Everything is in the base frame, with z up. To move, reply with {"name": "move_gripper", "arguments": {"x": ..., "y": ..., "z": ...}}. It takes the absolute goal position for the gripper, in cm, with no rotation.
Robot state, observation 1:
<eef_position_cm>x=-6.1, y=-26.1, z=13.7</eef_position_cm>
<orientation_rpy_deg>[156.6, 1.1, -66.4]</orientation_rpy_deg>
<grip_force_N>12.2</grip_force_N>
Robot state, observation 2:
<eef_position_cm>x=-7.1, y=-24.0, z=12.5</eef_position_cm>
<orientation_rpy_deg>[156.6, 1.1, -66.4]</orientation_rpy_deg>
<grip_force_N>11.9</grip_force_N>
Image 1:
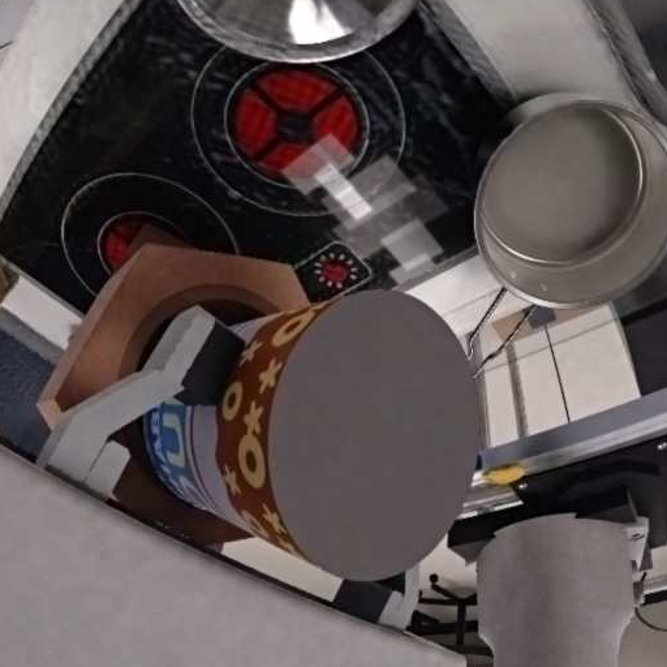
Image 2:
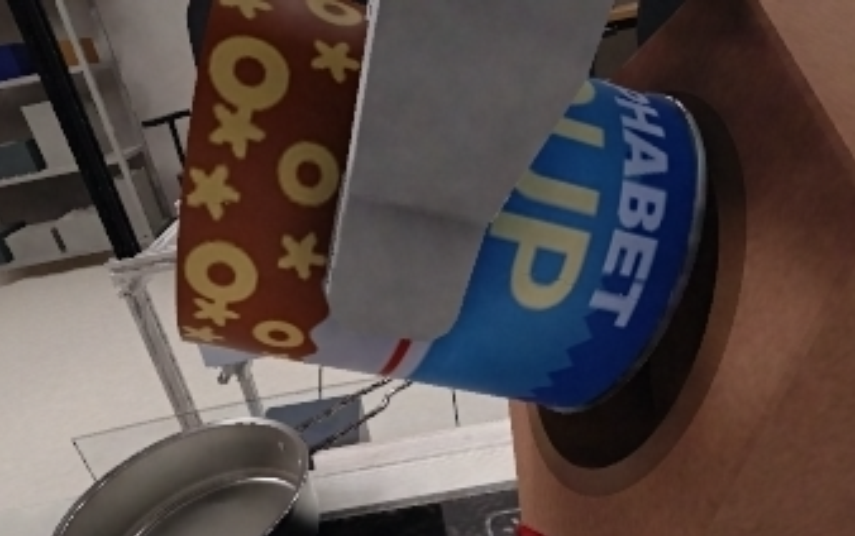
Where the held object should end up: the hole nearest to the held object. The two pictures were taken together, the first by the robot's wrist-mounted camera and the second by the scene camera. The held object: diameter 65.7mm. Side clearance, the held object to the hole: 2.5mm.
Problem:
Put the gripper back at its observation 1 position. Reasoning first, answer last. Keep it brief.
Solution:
Now at x=-7.1, y=-24.0, z=12.5
Move by x=1.0, y=-2.1, z=1.2
x: -7.1 + 1.0 = -6.1
y: -24.0 - 2.1 = -26.1
z: 12.5 + 1.2 = 13.7
Answer: {"name": "move_gripper", "arguments": {"x": -6.1, "y": -26.1, "z": 13.7}}
